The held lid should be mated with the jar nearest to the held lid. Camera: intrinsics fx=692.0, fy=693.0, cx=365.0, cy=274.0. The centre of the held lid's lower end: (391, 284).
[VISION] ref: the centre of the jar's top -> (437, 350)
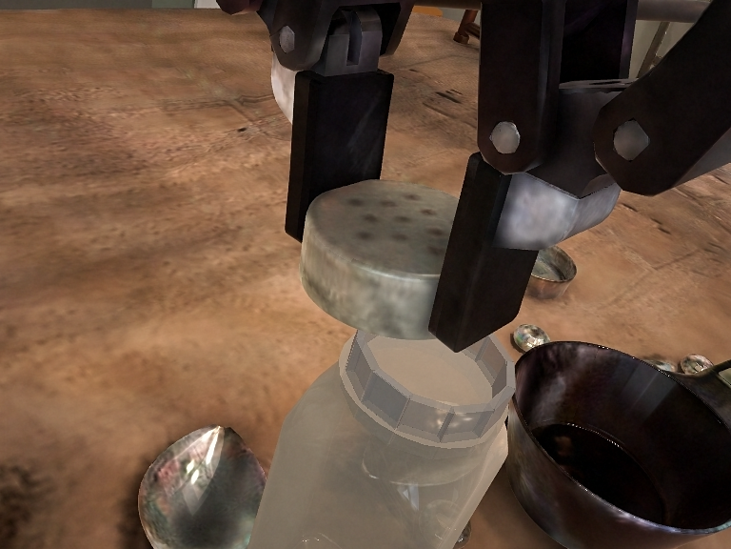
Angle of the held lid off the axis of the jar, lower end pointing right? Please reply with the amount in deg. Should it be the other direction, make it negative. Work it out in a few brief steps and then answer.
Lower end at (391, 284)
10 mm back along its center line: (400, 245)
If it were straight, that would be at (405, 247)
The difference has a component of 5.6 px left
At about 4.75 px/mm, that's 5.6 / 4.75 = 1.2 mm
Its back end leans asin(1.2 / 10) = 7° that way, so its lower end points right
Answer: 7

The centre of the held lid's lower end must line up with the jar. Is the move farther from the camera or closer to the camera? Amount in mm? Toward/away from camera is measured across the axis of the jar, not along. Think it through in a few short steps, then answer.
Lower end at (391, 284), jar at (437, 350)
Gap along the axis ≈ 5.2 mm
Pushed straight on, it lands at (385, 302)
Its miss has a component of 24.0 px farther from the camera
Scale that way ≈ 2.7 px/mm
Offset = 24.0 / 2.7 = 8.9 mm
Answer: Closer, 8.9 mm

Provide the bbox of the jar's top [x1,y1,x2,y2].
[358, 297, 515, 413]

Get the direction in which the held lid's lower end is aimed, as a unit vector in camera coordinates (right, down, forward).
[-0.16, 0.83, 0.54]

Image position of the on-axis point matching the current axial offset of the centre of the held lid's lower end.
(445, 331)
